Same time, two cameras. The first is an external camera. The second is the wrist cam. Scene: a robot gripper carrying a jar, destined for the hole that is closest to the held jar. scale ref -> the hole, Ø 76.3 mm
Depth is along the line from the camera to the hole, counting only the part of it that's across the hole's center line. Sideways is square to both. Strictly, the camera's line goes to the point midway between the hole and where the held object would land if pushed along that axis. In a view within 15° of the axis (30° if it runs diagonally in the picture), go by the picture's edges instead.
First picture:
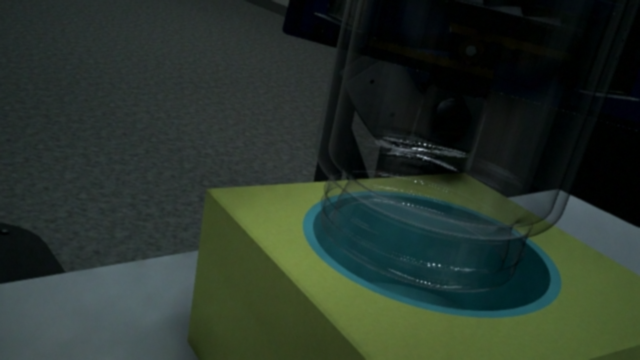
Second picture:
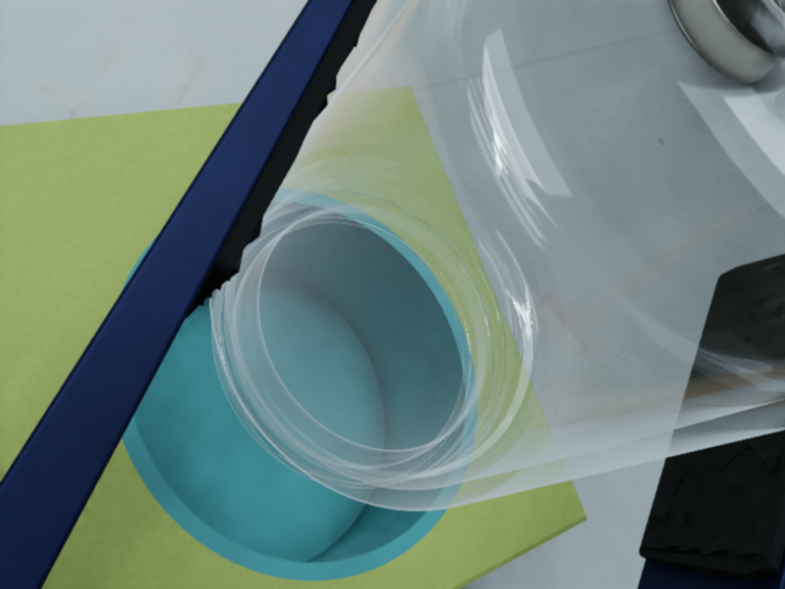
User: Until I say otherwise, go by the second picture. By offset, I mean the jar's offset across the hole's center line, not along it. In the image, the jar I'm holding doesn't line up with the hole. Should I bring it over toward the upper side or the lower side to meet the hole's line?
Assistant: lower
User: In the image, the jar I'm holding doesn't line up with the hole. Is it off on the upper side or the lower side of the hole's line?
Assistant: upper
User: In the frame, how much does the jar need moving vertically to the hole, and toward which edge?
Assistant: 1 mm, toward the bottom edge
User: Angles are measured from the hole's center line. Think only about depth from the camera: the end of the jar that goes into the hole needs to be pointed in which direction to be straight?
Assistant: Toward the camera
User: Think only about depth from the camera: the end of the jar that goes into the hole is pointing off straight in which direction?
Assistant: Away from the camera
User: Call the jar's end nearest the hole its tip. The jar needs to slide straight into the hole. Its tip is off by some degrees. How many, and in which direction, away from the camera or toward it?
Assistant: 3 degrees, away from the camera.
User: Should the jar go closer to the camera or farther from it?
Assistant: Closer
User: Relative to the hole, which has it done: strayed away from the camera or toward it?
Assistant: away
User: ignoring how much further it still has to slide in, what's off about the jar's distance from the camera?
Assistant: it's too far
